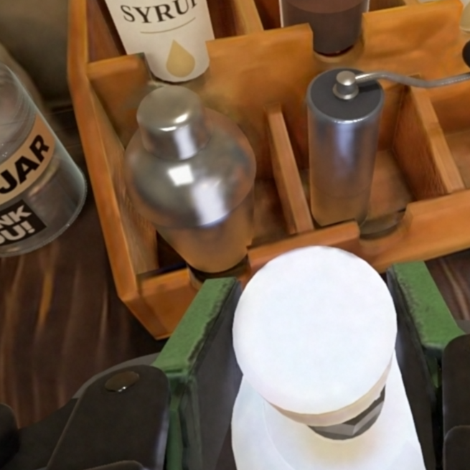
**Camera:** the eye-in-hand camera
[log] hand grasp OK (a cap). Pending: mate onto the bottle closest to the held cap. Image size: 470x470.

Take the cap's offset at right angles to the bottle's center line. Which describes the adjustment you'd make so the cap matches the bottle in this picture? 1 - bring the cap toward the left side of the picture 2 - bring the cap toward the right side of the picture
2

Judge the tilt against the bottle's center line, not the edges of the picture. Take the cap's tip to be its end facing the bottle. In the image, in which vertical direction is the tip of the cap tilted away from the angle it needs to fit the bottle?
Up

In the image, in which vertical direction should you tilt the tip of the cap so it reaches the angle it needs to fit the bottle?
Down

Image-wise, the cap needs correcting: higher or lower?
Higher

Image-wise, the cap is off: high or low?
Low

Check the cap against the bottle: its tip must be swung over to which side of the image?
Left
